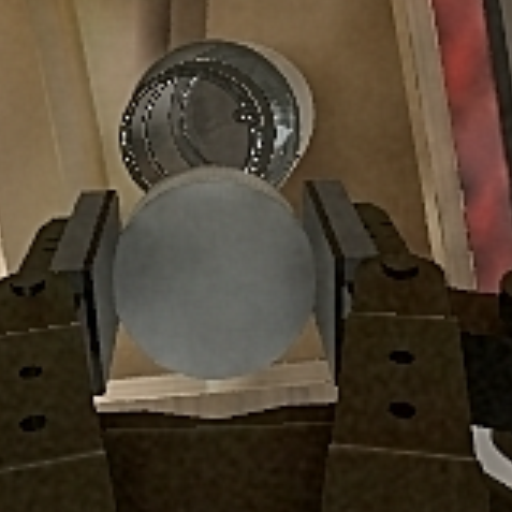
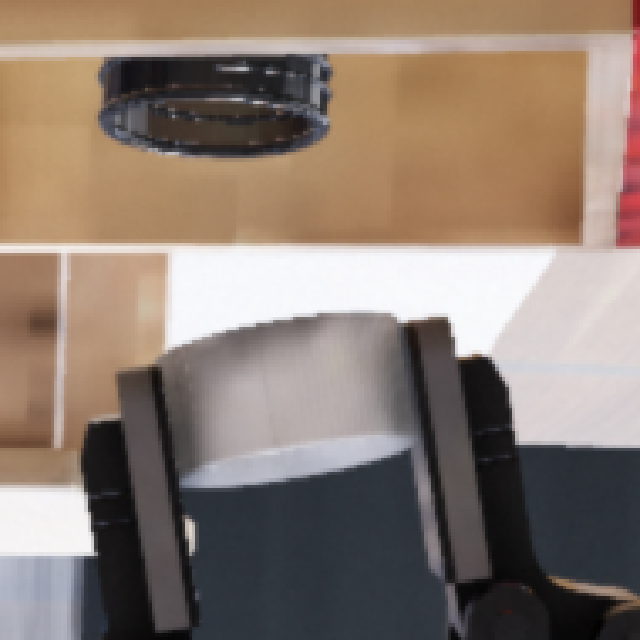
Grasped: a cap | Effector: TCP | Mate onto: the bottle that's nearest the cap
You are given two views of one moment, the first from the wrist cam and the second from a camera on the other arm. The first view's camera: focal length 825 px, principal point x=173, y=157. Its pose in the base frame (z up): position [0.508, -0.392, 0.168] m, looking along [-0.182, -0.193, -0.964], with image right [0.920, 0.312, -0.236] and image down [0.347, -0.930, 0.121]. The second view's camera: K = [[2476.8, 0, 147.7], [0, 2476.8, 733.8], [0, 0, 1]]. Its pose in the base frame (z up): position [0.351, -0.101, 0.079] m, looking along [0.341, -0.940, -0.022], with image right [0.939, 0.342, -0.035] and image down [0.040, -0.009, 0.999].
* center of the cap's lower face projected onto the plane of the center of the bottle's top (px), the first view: x=234, y=230
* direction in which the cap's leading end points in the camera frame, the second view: [-0.16, -0.99, 0.02]
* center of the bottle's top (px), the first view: x=186, y=140
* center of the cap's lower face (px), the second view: x=276, y=341
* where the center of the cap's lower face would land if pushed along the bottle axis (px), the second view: x=281, y=170

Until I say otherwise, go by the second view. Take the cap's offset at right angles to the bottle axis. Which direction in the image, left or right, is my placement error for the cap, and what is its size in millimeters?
Right, 10 mm
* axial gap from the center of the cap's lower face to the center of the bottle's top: 26 mm
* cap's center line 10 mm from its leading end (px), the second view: x=287, y=407

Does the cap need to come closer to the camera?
Yes.

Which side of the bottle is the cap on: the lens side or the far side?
the far side
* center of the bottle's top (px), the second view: x=213, y=130

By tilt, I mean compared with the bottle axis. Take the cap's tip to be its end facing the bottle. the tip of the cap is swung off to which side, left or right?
left

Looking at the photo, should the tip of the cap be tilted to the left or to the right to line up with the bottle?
To the right.
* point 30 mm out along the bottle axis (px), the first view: x=151, y=155
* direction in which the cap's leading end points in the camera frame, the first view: [0.04, -0.12, 0.99]
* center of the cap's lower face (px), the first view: x=212, y=256

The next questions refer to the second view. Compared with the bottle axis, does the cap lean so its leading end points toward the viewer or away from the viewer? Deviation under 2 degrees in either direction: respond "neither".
neither
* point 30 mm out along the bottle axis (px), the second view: x=206, y=343
